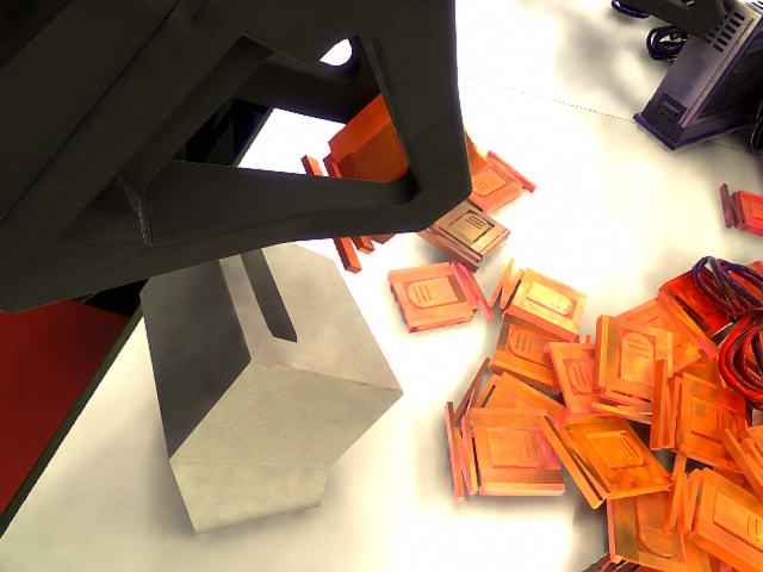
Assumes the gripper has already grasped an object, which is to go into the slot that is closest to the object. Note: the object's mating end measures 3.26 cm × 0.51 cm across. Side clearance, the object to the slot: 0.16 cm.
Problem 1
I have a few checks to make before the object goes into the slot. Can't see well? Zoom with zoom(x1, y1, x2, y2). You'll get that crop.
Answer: zoom(130, 110, 450, 430)
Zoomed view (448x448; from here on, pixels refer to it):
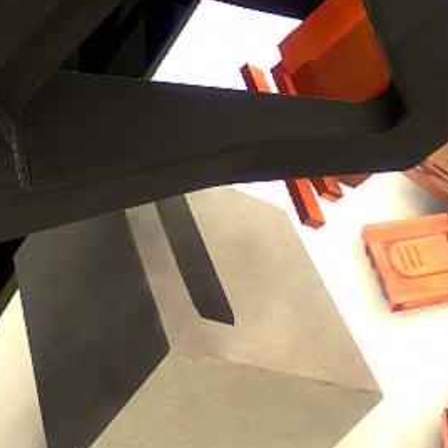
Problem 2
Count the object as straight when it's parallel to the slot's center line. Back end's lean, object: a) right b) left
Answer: a
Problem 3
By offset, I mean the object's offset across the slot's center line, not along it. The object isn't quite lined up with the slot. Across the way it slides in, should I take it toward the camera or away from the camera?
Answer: toward
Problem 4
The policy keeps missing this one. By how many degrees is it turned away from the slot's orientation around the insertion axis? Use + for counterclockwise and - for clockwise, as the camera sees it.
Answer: 8°
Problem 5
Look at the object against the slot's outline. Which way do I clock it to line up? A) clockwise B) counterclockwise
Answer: A
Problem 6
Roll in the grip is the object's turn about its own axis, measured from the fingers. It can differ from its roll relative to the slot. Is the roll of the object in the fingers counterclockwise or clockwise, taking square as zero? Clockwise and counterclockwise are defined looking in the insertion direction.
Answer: counterclockwise
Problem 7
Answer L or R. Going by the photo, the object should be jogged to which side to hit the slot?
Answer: L
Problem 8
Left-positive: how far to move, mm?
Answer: 1 mm
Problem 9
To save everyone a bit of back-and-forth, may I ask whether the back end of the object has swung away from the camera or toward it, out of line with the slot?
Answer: Toward
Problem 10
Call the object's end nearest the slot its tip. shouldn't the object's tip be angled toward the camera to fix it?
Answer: yes
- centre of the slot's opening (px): [188, 245]
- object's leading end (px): [276, 145]
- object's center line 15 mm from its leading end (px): [345, 88]
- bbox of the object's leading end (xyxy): [238, 68, 317, 229]
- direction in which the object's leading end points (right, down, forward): [-0.74, 0.54, 0.40]
